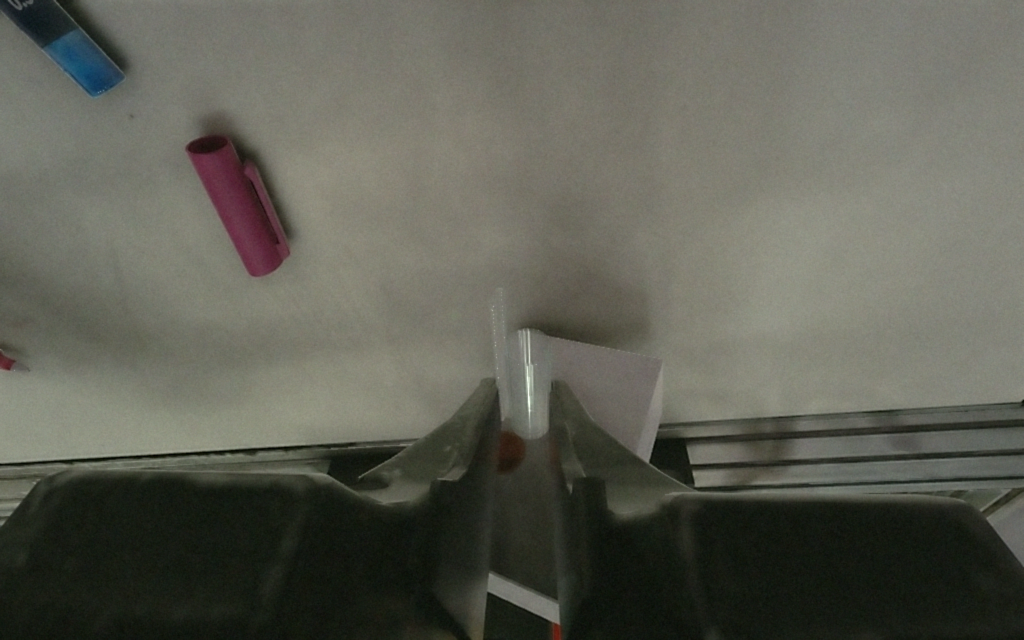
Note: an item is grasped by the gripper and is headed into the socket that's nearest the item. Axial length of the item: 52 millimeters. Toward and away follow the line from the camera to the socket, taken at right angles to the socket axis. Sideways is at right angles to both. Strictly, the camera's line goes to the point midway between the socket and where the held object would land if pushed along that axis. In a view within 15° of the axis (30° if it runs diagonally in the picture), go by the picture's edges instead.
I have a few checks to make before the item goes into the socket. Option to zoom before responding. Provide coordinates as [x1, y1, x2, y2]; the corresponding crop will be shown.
[390, 270, 650, 530]
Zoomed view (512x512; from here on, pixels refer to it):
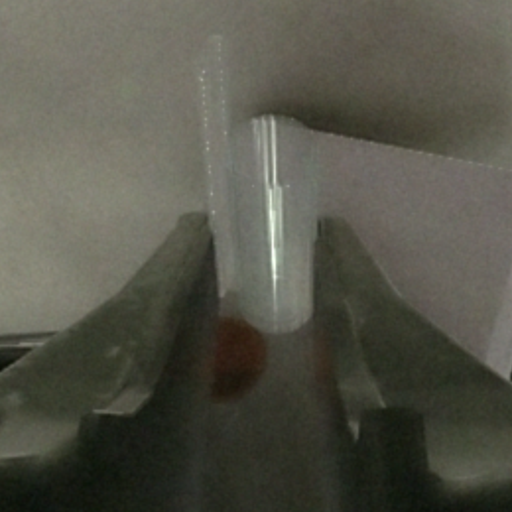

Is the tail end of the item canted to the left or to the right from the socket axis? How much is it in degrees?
9° right

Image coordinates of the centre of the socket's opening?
[210, 355]

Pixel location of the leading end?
[267, 296]

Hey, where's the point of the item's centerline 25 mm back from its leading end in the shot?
[262, 198]

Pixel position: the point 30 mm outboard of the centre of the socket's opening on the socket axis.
[159, 253]

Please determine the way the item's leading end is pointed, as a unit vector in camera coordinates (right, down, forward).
[0.04, 0.68, 0.73]

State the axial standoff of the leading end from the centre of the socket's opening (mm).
9.2

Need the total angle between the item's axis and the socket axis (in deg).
10
